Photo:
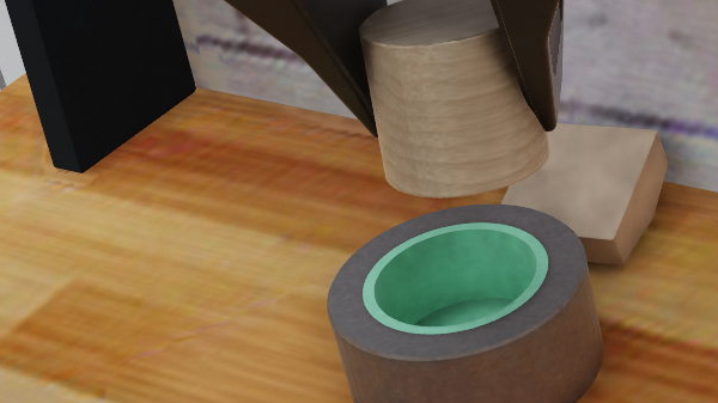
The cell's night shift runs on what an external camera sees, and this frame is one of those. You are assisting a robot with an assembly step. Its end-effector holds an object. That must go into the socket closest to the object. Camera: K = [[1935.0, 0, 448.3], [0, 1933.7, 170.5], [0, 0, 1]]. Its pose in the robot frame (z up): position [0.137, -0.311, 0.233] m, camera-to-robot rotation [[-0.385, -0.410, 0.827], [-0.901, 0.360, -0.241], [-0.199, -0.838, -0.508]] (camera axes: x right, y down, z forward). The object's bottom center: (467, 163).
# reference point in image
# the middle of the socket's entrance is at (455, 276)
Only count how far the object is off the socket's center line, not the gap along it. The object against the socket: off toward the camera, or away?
toward the camera
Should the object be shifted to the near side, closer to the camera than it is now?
No
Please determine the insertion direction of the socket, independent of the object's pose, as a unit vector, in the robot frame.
[0.00, 0.00, -1.00]
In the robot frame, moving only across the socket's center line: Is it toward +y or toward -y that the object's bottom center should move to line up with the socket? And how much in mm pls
3.9 mm +y
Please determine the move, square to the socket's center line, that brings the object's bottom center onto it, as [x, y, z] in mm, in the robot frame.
[12.7, 3.9, 0.0]
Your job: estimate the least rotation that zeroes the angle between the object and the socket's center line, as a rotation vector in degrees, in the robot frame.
[-6, -7, 0]
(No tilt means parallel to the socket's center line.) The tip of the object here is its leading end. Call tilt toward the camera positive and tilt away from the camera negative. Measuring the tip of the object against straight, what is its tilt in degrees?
+8.2°
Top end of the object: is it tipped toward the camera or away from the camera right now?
away
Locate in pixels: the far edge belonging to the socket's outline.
(445, 233)
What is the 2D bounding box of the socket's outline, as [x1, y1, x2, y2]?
[373, 229, 536, 326]
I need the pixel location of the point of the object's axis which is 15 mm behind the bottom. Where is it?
(455, 88)
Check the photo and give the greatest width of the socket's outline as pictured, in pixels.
165
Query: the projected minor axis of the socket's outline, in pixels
92
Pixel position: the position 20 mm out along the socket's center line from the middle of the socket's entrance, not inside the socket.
(434, 191)
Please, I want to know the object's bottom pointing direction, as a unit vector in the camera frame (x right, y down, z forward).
[0.15, 0.91, 0.38]
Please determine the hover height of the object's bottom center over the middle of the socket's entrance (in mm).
30.9
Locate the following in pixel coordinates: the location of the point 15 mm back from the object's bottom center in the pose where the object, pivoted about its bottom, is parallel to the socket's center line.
(451, 93)
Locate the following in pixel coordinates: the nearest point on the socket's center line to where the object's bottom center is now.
(422, 143)
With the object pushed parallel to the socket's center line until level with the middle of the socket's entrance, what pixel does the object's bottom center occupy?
(498, 298)
